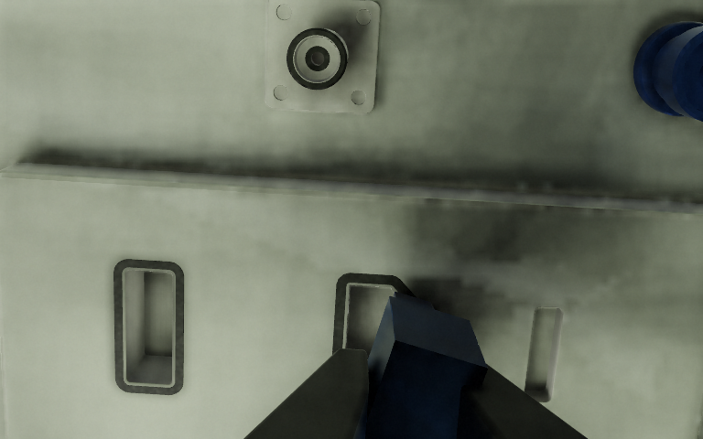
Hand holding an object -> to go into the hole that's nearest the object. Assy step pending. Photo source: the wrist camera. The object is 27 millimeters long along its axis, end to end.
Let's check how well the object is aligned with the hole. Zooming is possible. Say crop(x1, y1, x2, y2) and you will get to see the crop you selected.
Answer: crop(260, 159, 540, 439)
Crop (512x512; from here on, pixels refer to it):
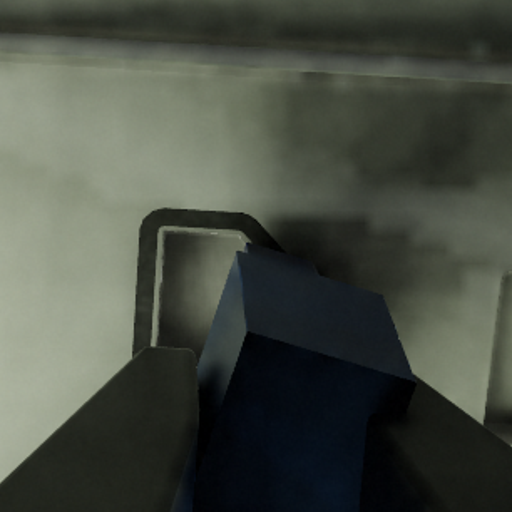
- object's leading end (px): (260, 342)
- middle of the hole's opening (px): (213, 334)
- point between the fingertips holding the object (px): (249, 418)
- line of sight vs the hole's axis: 23.2°
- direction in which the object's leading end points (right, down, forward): [0.00, -0.23, 0.97]
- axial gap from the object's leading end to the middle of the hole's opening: 0.0024 m
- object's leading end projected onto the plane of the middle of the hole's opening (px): (258, 331)

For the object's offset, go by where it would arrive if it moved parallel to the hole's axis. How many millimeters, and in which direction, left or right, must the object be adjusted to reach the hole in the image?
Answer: 4.1 mm, left

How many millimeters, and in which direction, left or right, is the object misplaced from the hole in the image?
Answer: 4.1 mm, right
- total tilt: 1.0°
